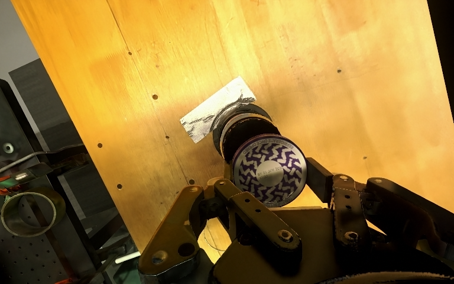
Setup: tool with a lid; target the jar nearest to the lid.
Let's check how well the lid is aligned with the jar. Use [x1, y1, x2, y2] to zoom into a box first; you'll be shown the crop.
[180, 60, 360, 240]
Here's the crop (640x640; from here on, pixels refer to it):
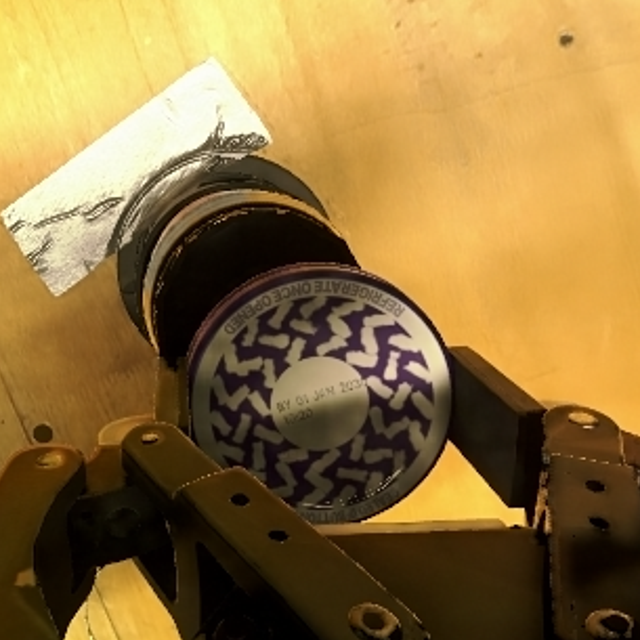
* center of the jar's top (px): (264, 321)
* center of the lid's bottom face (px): (312, 392)
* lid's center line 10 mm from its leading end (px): (321, 406)
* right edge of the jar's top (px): (376, 322)
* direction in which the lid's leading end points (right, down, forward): [0.02, -0.17, 0.99]
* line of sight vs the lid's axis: 22°
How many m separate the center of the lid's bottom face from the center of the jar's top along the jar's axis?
Hard to tell when looking along the axis: probably 0.002 to 0.020 m. A side view would help.
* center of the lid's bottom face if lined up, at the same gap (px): (271, 332)
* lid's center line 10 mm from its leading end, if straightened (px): (321, 405)
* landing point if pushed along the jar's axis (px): (302, 377)
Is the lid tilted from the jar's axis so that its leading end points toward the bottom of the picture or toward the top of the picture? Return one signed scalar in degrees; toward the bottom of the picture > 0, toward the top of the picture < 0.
-1
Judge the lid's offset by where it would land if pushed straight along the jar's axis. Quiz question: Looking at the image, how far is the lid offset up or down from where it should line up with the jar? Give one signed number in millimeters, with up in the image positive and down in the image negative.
-16 mm
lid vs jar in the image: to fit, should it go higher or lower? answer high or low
high
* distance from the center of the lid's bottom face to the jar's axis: 0.019 m
